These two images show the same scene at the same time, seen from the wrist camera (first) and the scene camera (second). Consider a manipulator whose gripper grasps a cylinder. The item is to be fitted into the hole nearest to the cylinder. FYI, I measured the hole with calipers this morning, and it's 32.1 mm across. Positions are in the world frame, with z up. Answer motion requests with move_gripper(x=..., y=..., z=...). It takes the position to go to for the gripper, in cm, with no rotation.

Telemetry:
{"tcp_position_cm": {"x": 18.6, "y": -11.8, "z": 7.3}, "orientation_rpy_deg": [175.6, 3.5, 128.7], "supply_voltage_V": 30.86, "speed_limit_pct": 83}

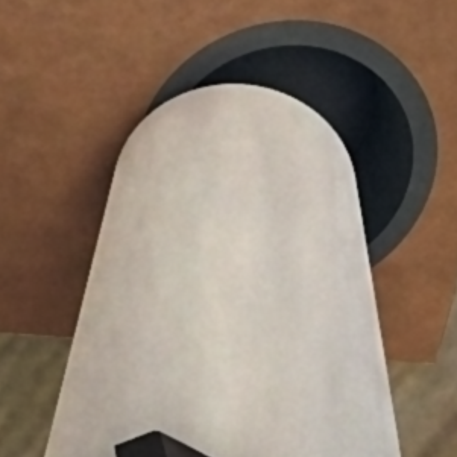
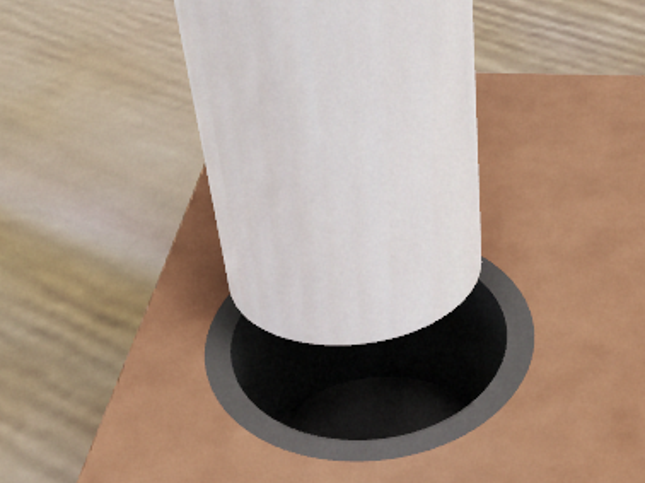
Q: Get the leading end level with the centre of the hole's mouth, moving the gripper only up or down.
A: move_gripper(x=18.6, y=-11.8, z=6.9)
